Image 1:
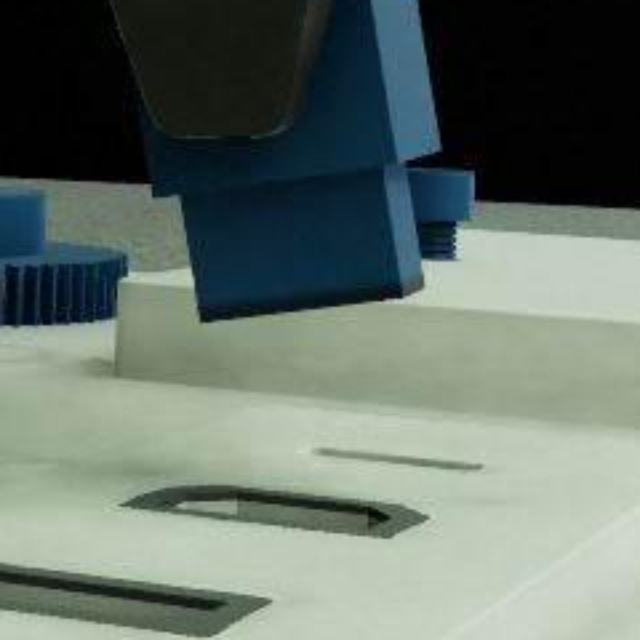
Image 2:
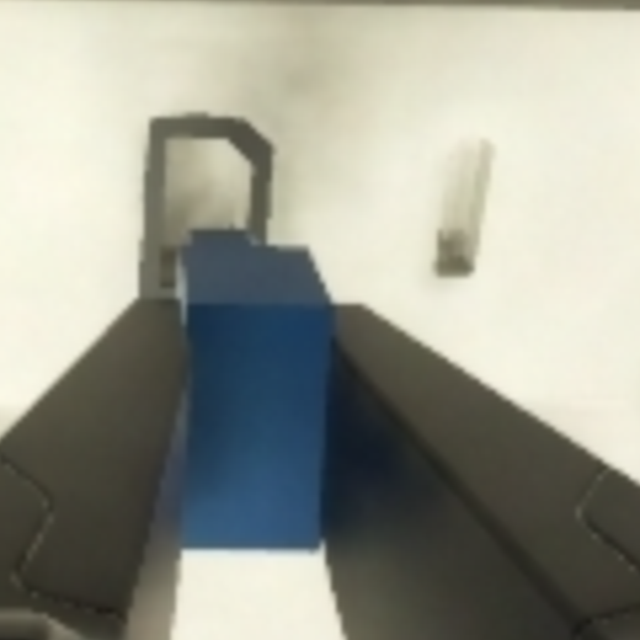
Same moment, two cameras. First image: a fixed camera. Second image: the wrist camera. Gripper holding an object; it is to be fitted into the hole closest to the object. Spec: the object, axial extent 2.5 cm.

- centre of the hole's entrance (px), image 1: (281, 507)
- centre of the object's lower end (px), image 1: (319, 302)
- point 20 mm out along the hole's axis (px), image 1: (291, 260)
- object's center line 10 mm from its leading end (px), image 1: (299, 180)
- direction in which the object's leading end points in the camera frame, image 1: [0.16, 0.99, -0.01]
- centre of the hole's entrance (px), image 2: (206, 213)
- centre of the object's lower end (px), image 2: (230, 314)
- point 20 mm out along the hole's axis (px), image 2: (231, 311)
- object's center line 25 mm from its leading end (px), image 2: (254, 428)
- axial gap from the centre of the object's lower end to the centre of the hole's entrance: 16.7 mm
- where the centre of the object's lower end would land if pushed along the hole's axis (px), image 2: (209, 232)
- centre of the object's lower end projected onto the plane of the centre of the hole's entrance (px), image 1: (310, 510)

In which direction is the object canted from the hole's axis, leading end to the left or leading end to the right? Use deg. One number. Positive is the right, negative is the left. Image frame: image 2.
1

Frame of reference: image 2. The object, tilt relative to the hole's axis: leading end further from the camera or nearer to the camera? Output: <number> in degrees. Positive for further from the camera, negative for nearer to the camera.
12

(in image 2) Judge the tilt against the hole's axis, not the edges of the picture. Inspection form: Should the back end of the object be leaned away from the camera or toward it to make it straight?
The back end should be leaned 12° away from the camera.

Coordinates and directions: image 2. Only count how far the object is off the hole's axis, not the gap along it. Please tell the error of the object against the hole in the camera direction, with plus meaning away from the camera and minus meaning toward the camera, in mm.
+2.4 mm

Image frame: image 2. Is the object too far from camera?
Yes

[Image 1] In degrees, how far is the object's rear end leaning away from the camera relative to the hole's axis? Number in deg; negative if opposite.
0
